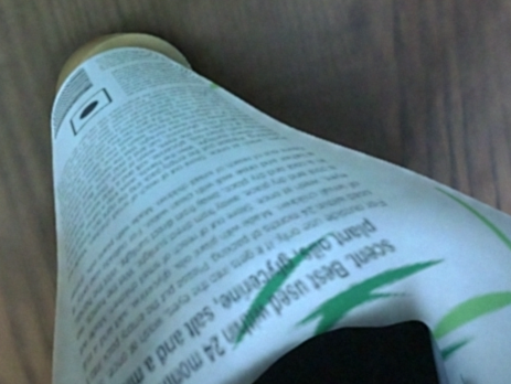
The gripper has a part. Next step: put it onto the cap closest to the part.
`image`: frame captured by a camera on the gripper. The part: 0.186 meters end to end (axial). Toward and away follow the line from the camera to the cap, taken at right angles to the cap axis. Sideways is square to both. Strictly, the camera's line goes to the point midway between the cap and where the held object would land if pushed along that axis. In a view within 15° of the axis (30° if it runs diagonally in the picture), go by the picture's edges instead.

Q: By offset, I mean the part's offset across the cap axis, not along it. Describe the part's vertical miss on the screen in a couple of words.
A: Too far down
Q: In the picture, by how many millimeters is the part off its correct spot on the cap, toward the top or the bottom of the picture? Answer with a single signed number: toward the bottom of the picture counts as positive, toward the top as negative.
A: +7 mm
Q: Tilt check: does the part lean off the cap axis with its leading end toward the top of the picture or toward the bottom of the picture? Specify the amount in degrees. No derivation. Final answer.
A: 9 degrees up
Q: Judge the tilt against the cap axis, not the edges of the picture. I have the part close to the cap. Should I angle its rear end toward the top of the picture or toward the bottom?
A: Top
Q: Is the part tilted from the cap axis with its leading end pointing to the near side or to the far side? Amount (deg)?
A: 5 degrees to the far side
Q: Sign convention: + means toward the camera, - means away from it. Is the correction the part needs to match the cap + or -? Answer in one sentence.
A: The correction is -.
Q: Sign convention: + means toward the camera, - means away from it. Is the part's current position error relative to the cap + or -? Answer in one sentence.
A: The error is +.
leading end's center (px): (127, 120)
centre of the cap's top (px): (136, 102)
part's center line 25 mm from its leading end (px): (140, 142)
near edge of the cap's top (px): (72, 76)
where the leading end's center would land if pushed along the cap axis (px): (118, 116)
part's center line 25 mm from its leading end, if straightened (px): (153, 132)
